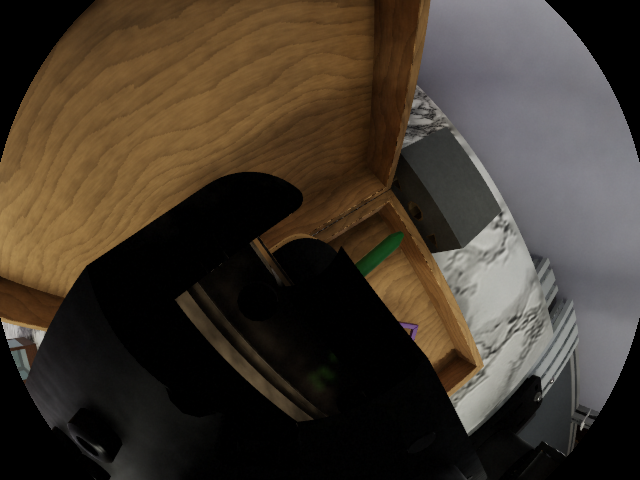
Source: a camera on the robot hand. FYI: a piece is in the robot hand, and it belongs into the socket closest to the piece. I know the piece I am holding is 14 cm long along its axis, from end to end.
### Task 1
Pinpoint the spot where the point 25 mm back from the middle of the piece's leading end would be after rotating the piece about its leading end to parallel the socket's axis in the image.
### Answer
(368, 256)

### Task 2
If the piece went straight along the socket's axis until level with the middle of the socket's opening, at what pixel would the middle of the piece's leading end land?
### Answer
(420, 220)

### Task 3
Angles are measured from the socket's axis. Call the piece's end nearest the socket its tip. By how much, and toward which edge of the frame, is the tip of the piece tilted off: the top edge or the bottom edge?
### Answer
6° toward the top edge

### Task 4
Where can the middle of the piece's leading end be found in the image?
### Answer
(401, 233)

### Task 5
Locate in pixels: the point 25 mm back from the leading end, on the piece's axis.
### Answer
(372, 259)

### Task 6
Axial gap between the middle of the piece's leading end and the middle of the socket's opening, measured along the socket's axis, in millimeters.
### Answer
15.5 mm

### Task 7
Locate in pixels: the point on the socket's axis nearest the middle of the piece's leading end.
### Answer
(396, 224)

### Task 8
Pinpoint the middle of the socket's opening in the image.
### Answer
(415, 211)

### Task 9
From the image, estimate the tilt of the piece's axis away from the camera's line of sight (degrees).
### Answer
59°
